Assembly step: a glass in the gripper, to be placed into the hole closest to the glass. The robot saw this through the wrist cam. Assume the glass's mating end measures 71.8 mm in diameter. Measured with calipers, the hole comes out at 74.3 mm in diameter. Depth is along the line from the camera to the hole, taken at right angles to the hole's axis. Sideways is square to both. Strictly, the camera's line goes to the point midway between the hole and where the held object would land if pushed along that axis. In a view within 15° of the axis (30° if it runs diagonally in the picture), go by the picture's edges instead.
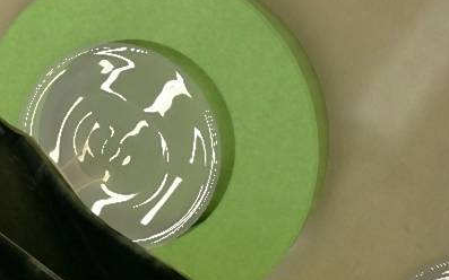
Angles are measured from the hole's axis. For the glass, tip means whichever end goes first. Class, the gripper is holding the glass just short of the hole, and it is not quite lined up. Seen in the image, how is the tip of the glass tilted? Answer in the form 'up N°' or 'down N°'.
up 5°

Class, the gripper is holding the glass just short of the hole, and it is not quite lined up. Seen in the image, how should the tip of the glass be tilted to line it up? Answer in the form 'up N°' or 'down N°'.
down 5°

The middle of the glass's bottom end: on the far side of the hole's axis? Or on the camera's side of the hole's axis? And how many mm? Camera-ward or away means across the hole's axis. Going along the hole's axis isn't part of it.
0.3 mm to the camera's side
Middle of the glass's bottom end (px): (116, 147)
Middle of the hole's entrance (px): (132, 142)
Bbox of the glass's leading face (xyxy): [20, 42, 221, 248]
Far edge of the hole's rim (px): (45, 176)
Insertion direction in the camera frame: [0.39, -0.04, 0.92]
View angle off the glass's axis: 21°
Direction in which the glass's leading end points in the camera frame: [0.35, -0.12, 0.93]
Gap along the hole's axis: 16.4 mm
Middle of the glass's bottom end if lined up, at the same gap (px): (116, 149)
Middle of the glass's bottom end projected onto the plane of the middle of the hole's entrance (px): (132, 141)
